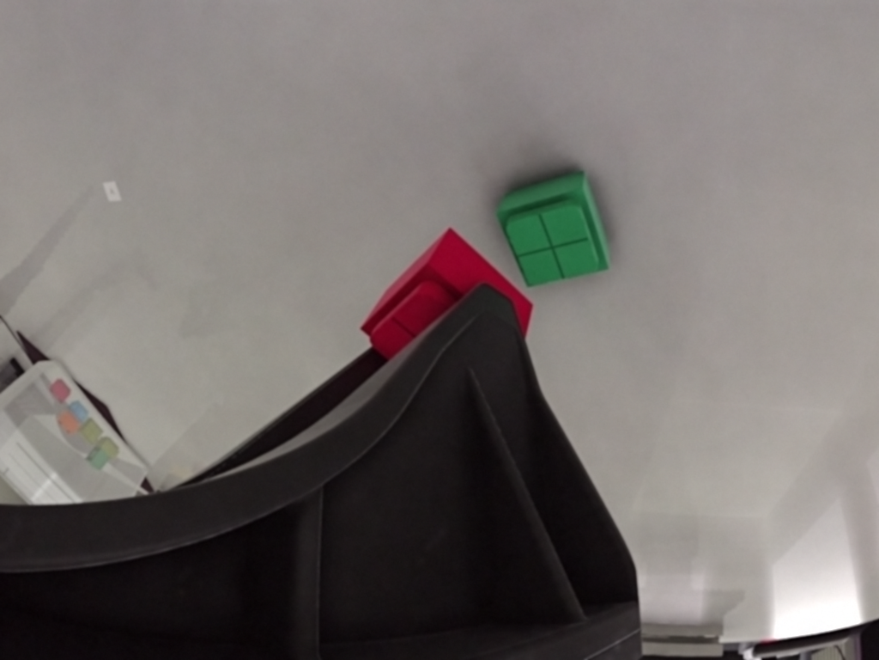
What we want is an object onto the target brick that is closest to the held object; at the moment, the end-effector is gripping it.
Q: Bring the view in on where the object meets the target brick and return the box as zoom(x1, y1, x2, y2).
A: zoom(310, 80, 670, 440)
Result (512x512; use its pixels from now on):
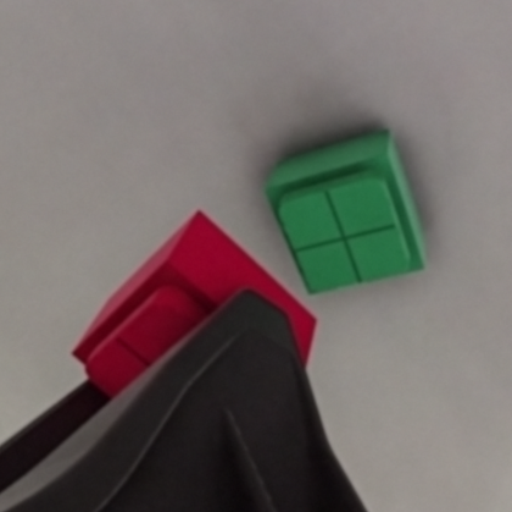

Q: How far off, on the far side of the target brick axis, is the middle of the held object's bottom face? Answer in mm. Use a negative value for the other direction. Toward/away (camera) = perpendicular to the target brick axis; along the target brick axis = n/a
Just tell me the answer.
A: 7.7

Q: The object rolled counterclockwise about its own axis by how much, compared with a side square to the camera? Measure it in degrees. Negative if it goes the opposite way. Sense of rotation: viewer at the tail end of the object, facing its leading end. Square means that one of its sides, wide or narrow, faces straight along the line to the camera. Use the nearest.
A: -20

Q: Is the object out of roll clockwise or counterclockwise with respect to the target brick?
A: counterclockwise

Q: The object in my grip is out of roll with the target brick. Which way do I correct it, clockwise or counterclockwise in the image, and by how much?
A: Clockwise, by 24°.
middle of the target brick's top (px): (344, 238)
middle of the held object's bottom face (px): (208, 308)
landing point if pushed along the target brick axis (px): (245, 232)
